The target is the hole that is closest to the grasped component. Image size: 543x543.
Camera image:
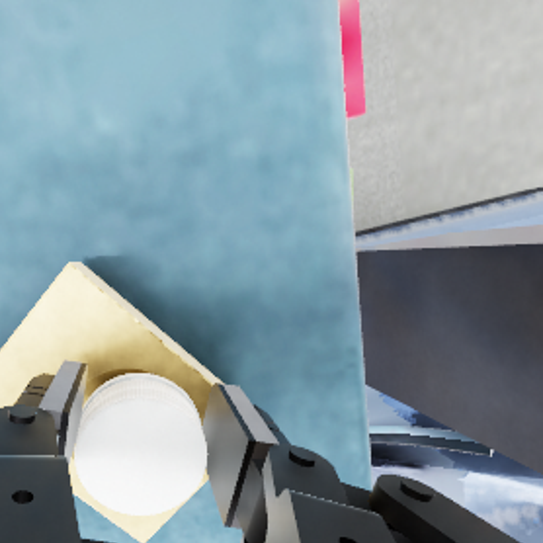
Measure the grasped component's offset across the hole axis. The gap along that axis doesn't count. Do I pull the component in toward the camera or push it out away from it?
Push it out away from the camera, 1.2 mm.
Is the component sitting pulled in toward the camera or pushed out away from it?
Pulled in toward the camera, 1.2 mm.
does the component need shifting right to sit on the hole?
no
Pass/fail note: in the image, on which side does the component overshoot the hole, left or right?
Right
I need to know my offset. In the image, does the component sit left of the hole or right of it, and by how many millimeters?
Right of it, 3.4 mm
